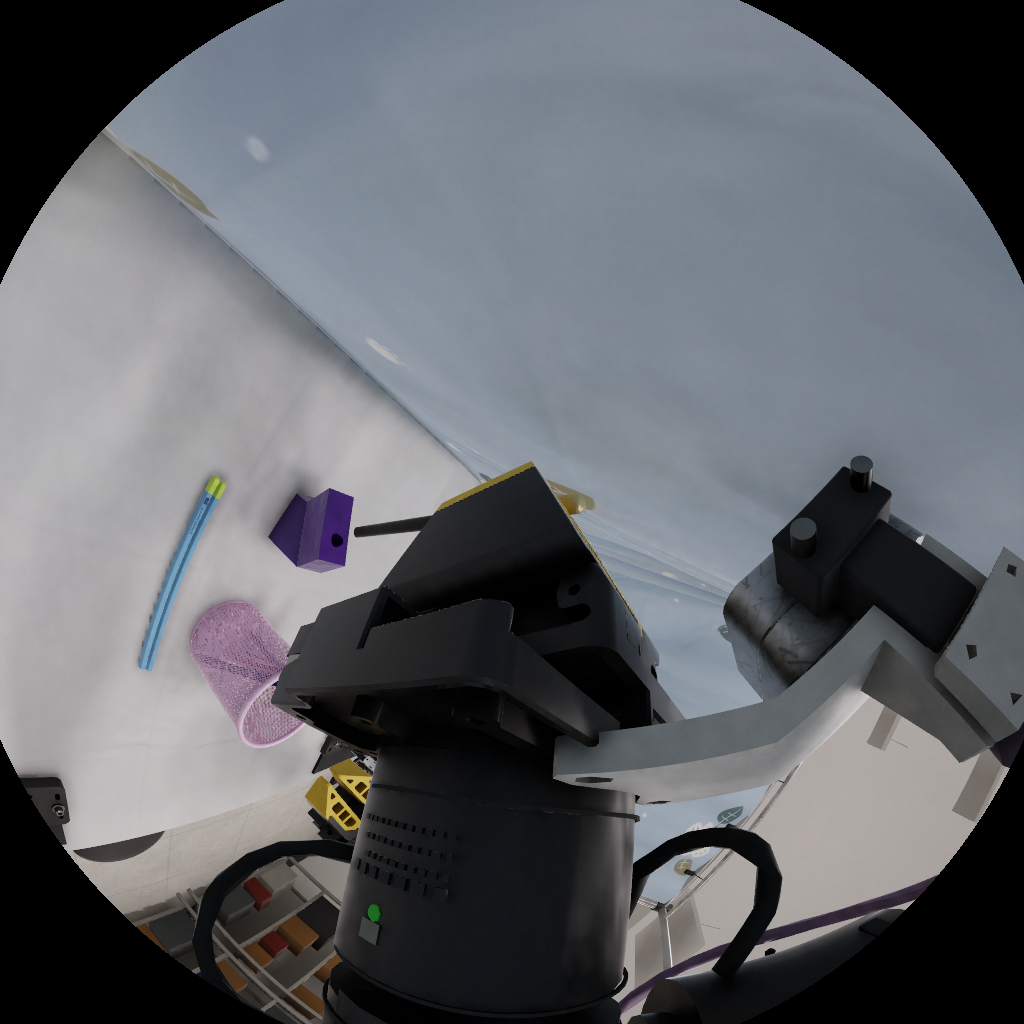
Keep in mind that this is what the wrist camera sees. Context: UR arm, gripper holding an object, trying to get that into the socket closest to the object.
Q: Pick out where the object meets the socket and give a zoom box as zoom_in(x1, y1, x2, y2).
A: zoom_in(290, 490, 390, 590)
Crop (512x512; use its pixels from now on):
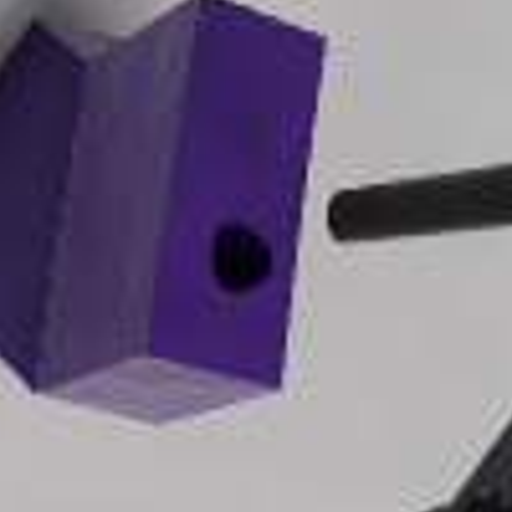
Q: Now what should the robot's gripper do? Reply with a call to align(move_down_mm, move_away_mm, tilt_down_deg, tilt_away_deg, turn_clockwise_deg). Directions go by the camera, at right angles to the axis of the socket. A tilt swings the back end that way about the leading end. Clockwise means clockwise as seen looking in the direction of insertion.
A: align(-0.4, -4.3, -6, 10, 0)
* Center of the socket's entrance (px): [240, 257]
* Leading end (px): [349, 217]
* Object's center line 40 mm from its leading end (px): [496, 198]
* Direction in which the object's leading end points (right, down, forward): [-0.74, 0.10, 0.67]
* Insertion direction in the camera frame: [-0.80, 0.24, 0.55]
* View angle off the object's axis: 25°
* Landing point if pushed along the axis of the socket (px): [265, 250]
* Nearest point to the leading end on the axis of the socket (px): [323, 224]
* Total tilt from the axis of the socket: 11°
